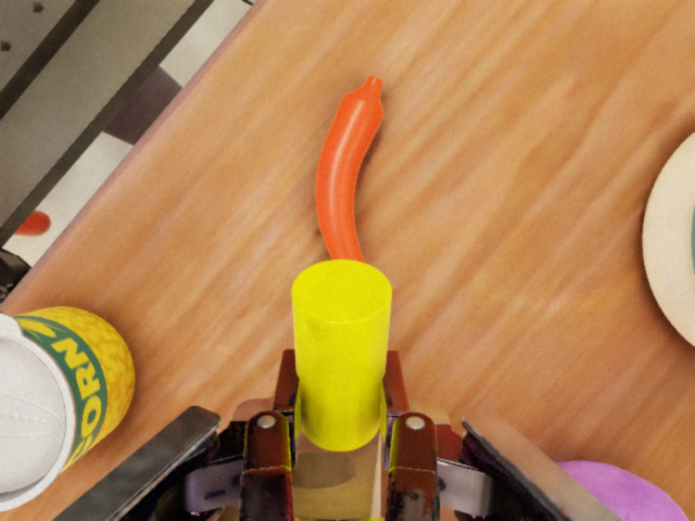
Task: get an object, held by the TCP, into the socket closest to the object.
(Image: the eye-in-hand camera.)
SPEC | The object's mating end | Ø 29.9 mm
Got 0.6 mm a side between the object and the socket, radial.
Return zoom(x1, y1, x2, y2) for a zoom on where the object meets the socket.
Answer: zoom(180, 231, 470, 521)
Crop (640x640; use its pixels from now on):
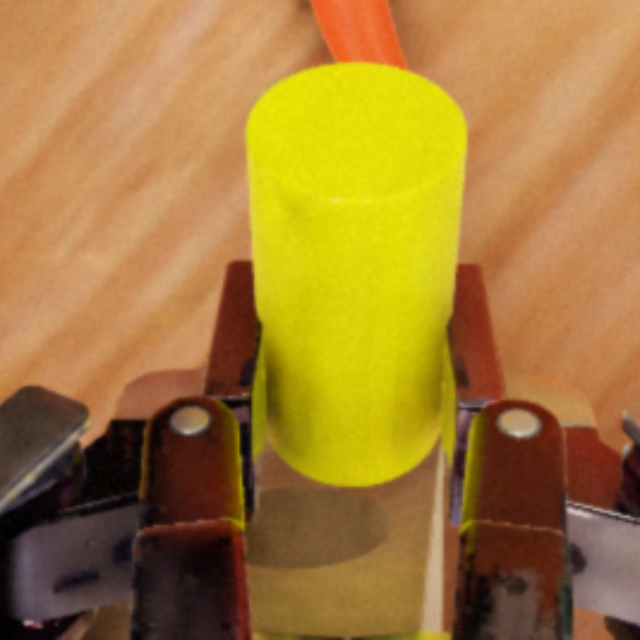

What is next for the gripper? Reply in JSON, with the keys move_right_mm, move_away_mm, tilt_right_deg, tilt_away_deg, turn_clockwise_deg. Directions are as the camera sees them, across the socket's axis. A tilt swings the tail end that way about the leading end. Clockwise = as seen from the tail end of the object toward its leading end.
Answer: {"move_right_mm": -9.2, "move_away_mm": 0.5, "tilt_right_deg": 0, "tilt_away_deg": 34, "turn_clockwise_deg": 0}
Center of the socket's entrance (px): (296, 525)
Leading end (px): (352, 408)
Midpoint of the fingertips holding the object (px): (354, 309)
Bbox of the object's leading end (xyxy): [262, 338, 443, 488]
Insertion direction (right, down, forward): [0.00, 1.00, 0.04]
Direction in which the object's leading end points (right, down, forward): [-0.02, 0.81, 0.59]
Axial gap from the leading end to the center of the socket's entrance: 19.5 mm
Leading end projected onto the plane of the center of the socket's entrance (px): (352, 525)
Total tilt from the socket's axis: 34°
